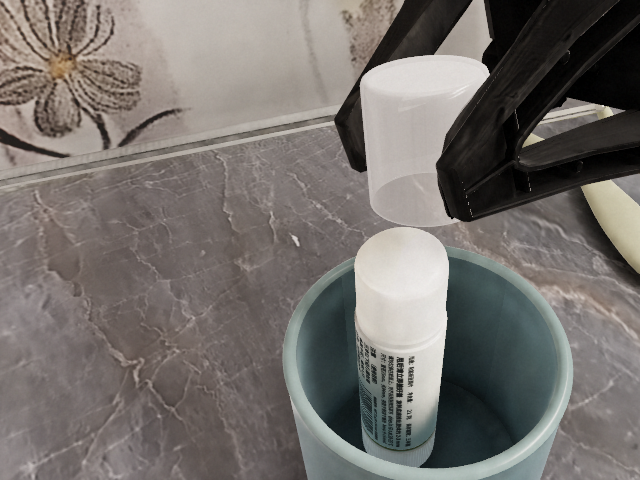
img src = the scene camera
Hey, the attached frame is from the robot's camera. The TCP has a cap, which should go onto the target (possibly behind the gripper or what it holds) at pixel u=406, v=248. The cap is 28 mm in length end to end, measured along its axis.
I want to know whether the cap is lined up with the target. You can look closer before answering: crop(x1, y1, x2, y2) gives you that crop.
crop(280, 10, 640, 370)
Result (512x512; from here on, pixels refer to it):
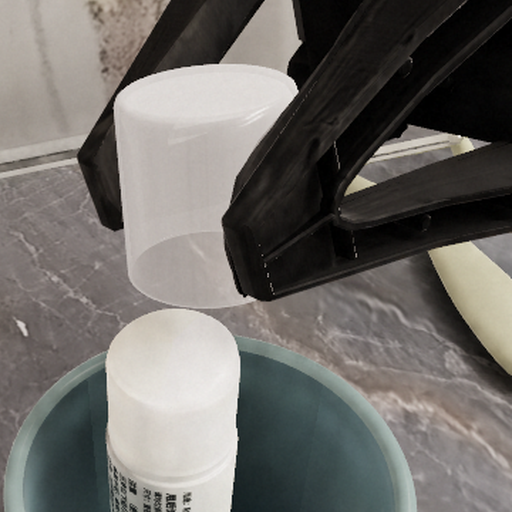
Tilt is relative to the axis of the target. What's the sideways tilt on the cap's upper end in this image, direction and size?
Left, 4°
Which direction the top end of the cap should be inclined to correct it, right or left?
It should be inclined to the right.
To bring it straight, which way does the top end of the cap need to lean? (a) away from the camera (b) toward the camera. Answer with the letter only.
b
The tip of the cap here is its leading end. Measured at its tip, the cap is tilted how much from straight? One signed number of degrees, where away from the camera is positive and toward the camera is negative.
-12°
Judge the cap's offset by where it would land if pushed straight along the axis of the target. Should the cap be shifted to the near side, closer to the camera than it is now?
No
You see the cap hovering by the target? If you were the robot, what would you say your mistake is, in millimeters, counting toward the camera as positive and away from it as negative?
+1.6 mm
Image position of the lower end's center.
(210, 266)
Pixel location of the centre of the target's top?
(180, 338)
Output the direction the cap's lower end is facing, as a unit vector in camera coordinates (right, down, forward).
[0.13, 0.84, 0.52]
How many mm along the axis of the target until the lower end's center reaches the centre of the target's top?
17.7 mm
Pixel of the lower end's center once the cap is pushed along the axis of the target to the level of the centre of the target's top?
(206, 345)
